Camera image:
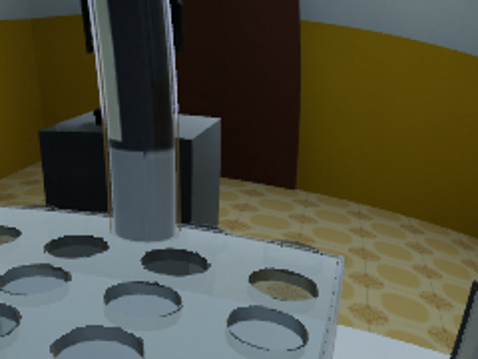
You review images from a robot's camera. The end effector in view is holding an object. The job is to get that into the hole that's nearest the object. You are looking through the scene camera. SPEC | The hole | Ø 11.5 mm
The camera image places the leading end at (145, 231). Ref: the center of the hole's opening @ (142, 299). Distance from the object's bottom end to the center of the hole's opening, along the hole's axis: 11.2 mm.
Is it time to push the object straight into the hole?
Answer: Not yet. Shift the object 1.8 mm further from the camera. Then guide it straight in.
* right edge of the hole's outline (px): (182, 301)
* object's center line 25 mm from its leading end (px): (133, 43)
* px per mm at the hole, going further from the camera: 3.1
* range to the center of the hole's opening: 8.2 cm
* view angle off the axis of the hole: 63 degrees
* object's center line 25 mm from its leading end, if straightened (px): (136, 43)
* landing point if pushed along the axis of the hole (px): (144, 304)
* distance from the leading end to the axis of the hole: 1.8 mm
